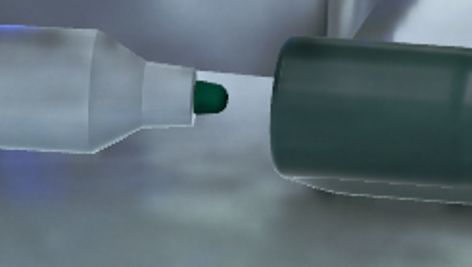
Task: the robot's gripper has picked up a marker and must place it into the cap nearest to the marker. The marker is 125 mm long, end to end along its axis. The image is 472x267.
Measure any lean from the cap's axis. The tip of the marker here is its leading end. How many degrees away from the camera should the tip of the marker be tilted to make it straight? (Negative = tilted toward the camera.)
-8°

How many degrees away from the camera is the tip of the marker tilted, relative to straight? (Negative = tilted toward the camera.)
8°
